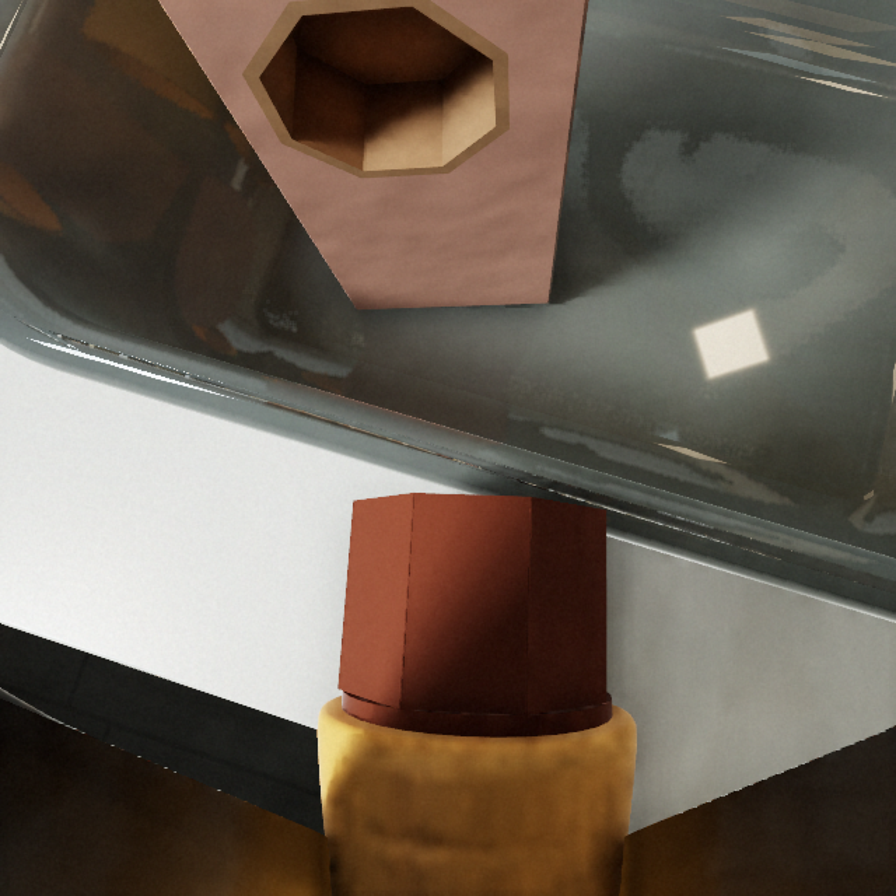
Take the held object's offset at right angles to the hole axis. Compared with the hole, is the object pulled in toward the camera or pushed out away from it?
Pulled in
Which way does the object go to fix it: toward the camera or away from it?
Away from the camera, 1 mm.
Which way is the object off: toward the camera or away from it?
Toward the camera, 1 mm.
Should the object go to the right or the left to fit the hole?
It should go to the left.
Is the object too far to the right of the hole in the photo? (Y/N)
Y
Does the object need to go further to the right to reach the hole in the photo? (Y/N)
N
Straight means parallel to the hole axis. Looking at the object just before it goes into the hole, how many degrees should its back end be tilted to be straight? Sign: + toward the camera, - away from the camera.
-2°
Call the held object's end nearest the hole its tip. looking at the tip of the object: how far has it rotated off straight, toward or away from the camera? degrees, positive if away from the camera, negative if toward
+2°
